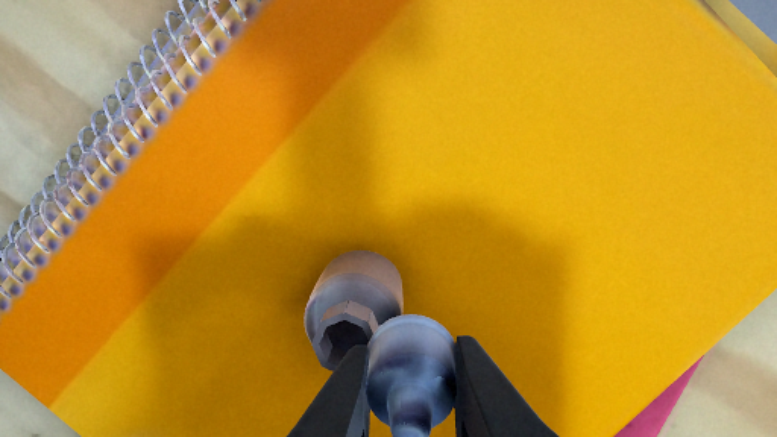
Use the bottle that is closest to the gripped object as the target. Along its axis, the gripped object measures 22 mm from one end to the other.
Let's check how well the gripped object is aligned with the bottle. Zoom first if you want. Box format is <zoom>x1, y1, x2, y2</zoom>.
<zoom>260, 97, 600, 437</zoom>
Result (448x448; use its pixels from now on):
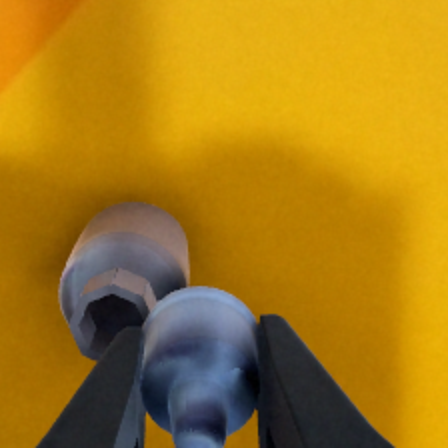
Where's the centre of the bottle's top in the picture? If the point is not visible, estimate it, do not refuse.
(112, 325)
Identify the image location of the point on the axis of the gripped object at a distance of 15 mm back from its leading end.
(200, 405)
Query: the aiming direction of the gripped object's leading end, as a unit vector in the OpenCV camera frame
[0.05, -0.35, 0.93]
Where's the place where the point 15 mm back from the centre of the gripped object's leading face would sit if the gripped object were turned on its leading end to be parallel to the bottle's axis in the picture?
(200, 383)
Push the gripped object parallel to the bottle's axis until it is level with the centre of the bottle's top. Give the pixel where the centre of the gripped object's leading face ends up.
(202, 328)
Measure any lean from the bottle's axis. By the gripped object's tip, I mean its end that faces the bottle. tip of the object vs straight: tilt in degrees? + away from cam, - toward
-12°
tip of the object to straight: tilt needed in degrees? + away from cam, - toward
+12°
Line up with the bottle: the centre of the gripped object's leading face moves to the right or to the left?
Left
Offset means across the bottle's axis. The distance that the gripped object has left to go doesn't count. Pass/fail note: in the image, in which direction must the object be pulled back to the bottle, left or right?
Left
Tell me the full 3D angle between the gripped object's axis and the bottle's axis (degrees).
12 degrees
